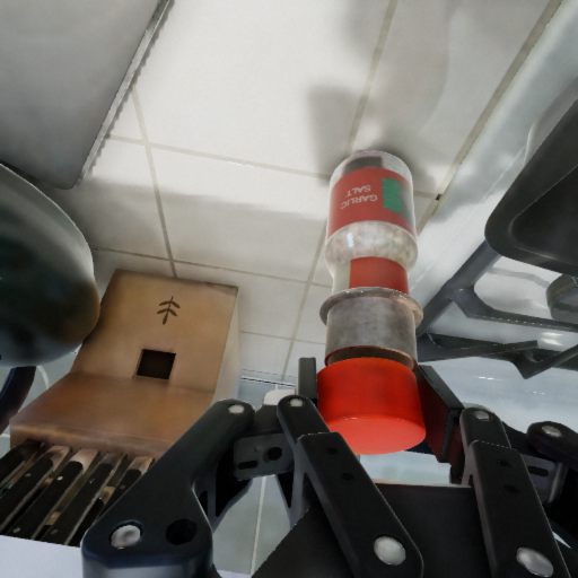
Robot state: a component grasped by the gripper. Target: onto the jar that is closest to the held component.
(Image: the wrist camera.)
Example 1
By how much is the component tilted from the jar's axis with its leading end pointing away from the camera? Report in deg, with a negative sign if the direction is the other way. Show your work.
Leading end at [363, 382]
20 mm back along its center line: [367, 429]
If it were straight, that would be at [363, 431]
The difference has a component of 1.4 px nearer to the camera
At about 0.63 px/mm, that's 1.4 / 0.63 = 2.2 mm
Its back end leans asin(2.2 / 20) = 6° that way, so its leading end points further from the camera
=> 6
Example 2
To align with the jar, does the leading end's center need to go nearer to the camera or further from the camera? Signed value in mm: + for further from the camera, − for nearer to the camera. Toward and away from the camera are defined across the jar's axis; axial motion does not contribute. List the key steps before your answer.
Leading end at [363, 382], jar at [369, 365]
Gap along the axis ≈ 4.7 mm
Pushed straight on, it lands at [363, 371]
Its miss has a component of 6.9 px further from the camera
Scale that way ≈ 0.9 px/mm
Offset = 6.9 / 0.9 = 7.7 mm
=> -7.7
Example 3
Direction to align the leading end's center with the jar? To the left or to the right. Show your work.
Leading end at [363, 382], jar at [369, 365]
Gap along the axis ≈ 4.7 mm
Pushed straight on, it lands at [363, 371]
Its miss has a component of 6.1 px to the left
Scale that way ≈ 2.42 px/mm
Offset = 6.1 / 2.42 = 2.5 mm
=> right
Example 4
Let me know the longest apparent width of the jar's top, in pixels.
93
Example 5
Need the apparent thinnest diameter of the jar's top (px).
36
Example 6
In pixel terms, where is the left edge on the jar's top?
[324, 363]
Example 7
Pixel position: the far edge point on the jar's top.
[369, 381]
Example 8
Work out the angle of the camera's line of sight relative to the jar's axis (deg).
68
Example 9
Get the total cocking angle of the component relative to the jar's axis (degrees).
8
